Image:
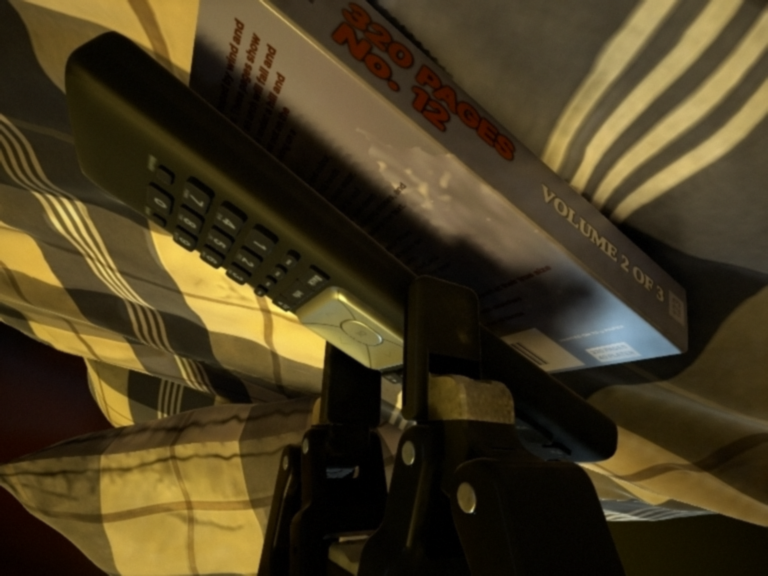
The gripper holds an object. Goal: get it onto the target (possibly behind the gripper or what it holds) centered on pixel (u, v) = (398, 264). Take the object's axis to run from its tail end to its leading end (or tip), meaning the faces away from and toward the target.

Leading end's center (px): [384, 284]
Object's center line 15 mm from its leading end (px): [367, 320]
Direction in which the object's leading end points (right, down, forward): [0.38, -0.77, 0.52]
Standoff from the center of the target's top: 14.7 mm
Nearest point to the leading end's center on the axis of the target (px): [384, 296]
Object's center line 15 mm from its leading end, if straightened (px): [368, 321]
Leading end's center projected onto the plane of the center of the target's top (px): [399, 252]
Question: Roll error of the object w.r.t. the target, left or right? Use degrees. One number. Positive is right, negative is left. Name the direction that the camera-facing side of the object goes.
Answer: 2.0
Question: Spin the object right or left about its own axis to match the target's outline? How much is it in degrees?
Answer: Left, 2.0°
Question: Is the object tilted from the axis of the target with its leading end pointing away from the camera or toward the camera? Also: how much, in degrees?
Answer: Away, 0.7°
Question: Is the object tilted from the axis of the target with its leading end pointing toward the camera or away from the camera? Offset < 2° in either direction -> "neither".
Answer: neither
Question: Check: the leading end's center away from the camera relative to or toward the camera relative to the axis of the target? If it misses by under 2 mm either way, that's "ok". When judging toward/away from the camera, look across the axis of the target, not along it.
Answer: Toward
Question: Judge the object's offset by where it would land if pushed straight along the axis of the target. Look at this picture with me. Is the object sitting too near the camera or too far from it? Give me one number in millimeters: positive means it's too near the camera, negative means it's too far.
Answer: +7.3 mm
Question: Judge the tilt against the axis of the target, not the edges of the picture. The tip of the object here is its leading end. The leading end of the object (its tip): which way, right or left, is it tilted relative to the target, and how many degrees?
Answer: Right, 1.7°
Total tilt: 1.8°
